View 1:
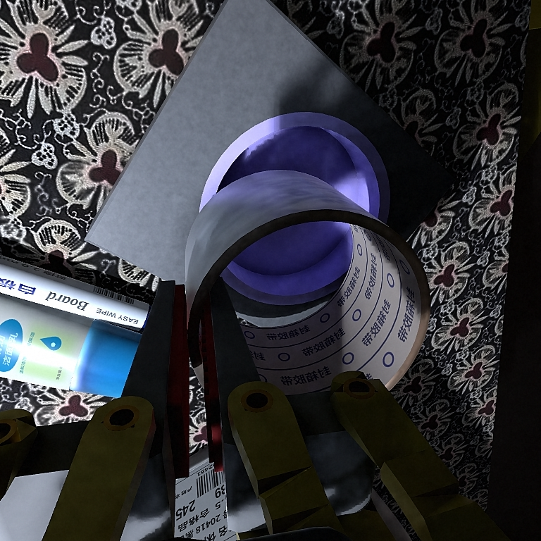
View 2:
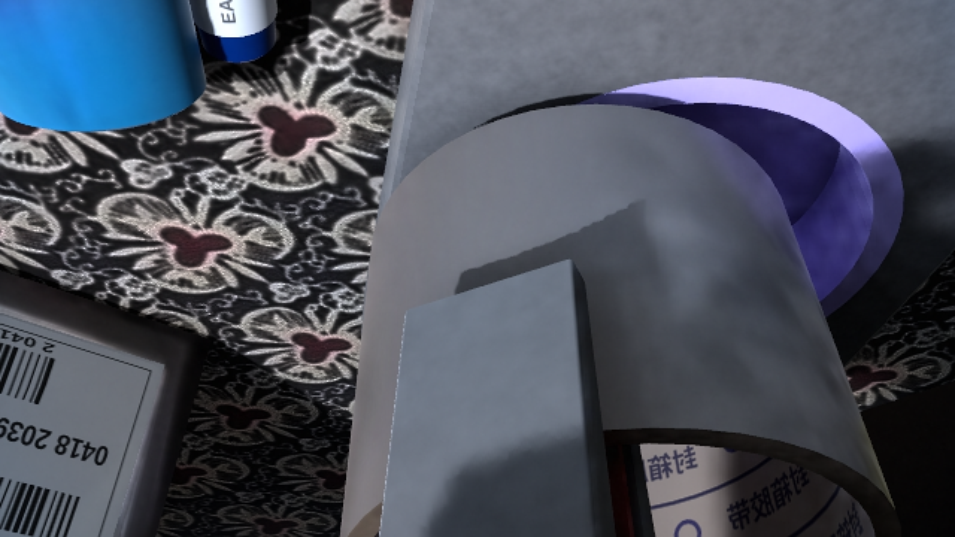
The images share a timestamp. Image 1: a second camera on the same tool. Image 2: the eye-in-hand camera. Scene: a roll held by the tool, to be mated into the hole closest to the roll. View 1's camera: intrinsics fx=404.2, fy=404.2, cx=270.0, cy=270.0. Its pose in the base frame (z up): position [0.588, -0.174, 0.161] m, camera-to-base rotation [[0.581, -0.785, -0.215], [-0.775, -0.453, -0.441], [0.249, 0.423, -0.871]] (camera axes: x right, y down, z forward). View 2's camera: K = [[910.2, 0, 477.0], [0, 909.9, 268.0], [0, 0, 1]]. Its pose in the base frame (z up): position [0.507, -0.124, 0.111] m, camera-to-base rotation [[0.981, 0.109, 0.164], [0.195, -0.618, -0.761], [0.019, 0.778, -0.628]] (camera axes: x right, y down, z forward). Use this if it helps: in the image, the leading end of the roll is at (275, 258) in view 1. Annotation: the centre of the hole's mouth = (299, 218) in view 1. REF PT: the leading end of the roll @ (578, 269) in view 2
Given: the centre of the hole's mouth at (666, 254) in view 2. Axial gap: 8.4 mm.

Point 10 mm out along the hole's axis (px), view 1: (306, 225)
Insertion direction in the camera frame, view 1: [-0.25, -0.42, 0.87]
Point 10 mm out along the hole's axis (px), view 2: (673, 293)
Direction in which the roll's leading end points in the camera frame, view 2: [-0.01, -0.74, 0.68]
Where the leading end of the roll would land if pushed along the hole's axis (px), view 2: (574, 236)
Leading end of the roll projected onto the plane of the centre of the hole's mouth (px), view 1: (270, 250)

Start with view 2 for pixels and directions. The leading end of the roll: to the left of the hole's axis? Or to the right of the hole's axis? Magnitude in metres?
Left, 0.0173 m

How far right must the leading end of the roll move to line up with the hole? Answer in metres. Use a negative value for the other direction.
0.0173

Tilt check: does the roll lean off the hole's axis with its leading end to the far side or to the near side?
Far side

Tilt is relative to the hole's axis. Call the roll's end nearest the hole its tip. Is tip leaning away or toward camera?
away

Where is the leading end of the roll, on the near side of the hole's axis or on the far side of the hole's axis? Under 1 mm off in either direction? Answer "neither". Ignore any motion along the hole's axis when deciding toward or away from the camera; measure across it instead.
Near side

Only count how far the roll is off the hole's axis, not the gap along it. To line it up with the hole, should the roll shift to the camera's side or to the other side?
the other side

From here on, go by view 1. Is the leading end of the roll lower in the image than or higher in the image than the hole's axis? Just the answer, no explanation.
Lower

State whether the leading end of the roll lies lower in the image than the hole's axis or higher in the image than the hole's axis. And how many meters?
Lower, 0.0146 m
